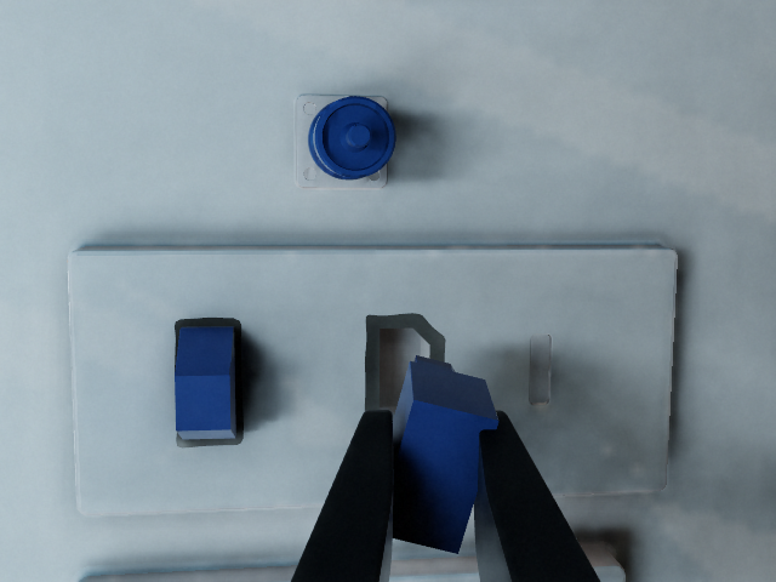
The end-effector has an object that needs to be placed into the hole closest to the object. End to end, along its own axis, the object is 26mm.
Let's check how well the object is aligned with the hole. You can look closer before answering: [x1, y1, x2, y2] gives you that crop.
[320, 300, 550, 530]
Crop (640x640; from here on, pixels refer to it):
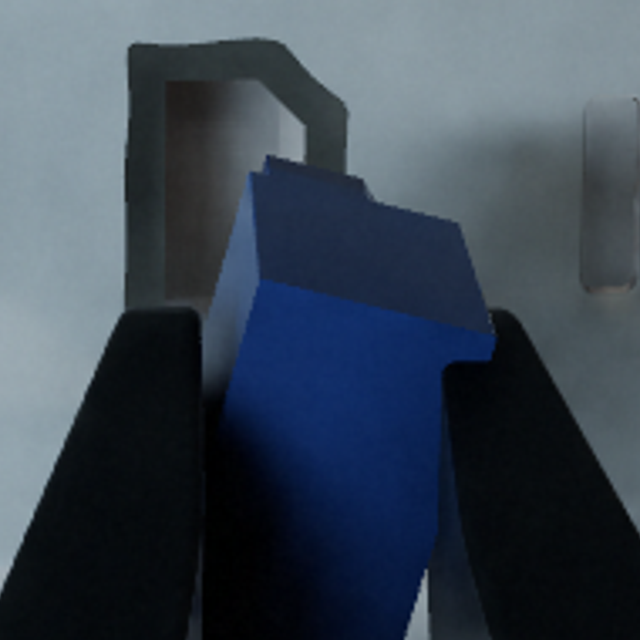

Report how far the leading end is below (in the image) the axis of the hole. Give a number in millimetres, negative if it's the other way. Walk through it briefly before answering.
Leading end at (295, 296), hole at (235, 209)
Gap along the axis ≈ 24.1 mm
Pushed straight in, it lands at (233, 208)
Its miss has a component of 0.3 px toward the top of the picture
Scale that way ≈ 14.11 px/mm
Offset = 0.3 / 14.11 = 0.0 mm
=> 0.0

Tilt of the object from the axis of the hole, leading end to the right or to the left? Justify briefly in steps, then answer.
Leading end at (295, 296)
20 mm back along its center line: (309, 442)
If it were straight, that would be at (363, 394)
The difference has a component of 52.5 px to the left
At about 18.89 px/mm, that's 52.5 / 18.89 = 2.8 mm
Its tail end leans asin(2.8 / 20) = 8° that way, so its leading end points to the right
=> right

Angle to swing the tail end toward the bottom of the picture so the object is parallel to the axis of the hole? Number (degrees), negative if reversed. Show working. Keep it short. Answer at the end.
Leading end at (295, 296)
20 mm back along its center line: (309, 442)
If it were straight, that would be at (363, 394)
The difference has a component of 47.8 px toward the bottom of the picture
At about 18.6 px/mm, that's 47.8 / 18.6 = 2.6 mm
Its tail end leans asin(2.6 / 20) = 7° that way, so its leading end points toward the top of the picture
=> -7

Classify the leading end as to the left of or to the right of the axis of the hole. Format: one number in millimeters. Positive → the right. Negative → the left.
-0.2

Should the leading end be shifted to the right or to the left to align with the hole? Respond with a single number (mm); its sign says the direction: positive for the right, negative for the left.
0.2

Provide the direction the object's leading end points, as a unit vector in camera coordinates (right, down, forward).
[0.00, -0.26, 0.97]

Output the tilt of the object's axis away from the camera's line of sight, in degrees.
22 degrees

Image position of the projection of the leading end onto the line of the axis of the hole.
(297, 297)
